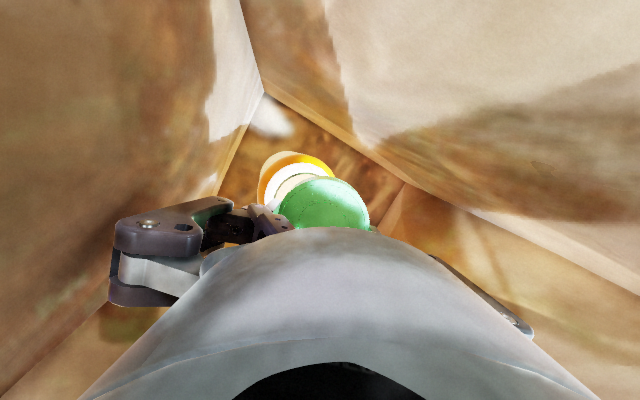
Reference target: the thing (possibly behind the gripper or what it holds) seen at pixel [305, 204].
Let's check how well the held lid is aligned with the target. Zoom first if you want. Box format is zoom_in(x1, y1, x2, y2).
zoom_in(250, 150, 390, 290)
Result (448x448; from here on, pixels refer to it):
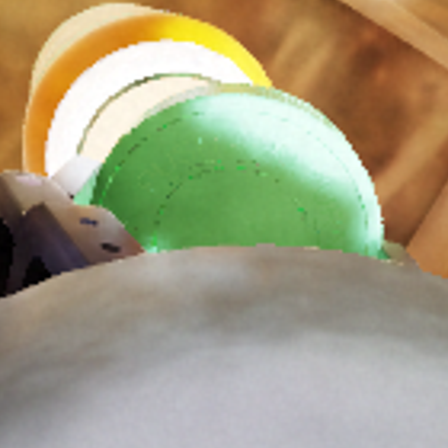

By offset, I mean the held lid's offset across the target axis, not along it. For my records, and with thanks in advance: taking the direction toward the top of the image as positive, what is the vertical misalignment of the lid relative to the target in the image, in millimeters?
-4 mm

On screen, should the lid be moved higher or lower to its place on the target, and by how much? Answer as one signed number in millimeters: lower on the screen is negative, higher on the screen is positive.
+4 mm

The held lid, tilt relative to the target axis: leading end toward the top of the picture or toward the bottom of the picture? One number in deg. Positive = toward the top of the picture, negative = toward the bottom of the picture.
+0.8

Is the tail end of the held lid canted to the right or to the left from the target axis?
Left

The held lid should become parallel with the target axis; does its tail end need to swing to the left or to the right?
Right

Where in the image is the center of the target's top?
[177, 174]

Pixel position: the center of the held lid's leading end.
[231, 218]

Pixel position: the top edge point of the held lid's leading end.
[231, 82]

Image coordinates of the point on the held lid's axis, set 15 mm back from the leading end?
[231, 239]

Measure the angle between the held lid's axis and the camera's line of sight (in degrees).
18.6 deg

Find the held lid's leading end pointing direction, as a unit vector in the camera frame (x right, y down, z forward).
[0.01, -0.24, 0.97]

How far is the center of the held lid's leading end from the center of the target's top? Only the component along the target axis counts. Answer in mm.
Can't tell exactly at this size: roughly 16 to 39 mm. A closer look would help.

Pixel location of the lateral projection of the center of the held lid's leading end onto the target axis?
[198, 205]

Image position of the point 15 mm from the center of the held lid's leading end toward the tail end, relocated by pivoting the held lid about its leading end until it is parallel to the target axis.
[246, 238]

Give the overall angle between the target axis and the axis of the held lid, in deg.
13.5 deg
